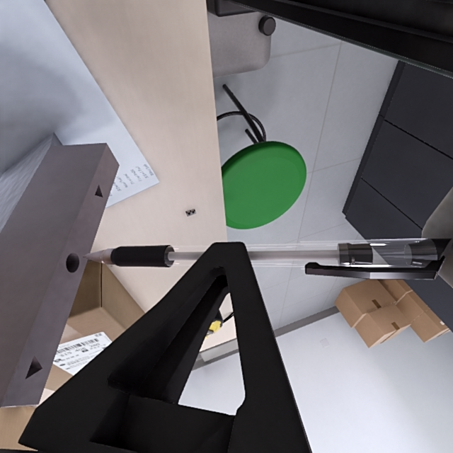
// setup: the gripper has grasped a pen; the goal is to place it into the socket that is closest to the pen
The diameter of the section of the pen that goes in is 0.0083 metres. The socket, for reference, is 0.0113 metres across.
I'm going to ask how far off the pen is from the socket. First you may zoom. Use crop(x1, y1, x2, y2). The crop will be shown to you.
crop(30, 200, 140, 310)
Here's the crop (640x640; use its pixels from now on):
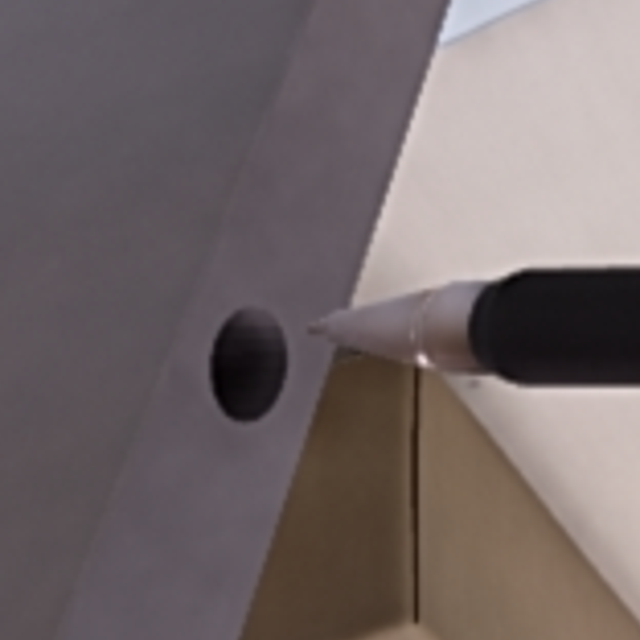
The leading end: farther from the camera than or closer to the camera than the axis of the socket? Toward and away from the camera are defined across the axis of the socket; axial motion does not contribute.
closer
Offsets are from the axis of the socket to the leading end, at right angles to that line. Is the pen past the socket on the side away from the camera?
No
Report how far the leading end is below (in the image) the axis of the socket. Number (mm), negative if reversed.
-3
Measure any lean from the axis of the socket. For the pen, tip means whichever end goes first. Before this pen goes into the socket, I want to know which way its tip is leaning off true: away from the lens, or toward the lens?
Away from the lens
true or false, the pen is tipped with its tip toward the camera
false
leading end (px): (310, 328)
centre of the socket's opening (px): (250, 364)
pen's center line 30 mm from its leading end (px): (578, 327)
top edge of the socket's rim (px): (252, 306)
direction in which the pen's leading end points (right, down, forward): [-0.95, 0.04, 0.31]
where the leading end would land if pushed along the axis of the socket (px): (200, 331)
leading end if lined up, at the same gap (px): (355, 361)
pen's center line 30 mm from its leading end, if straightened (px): (622, 320)
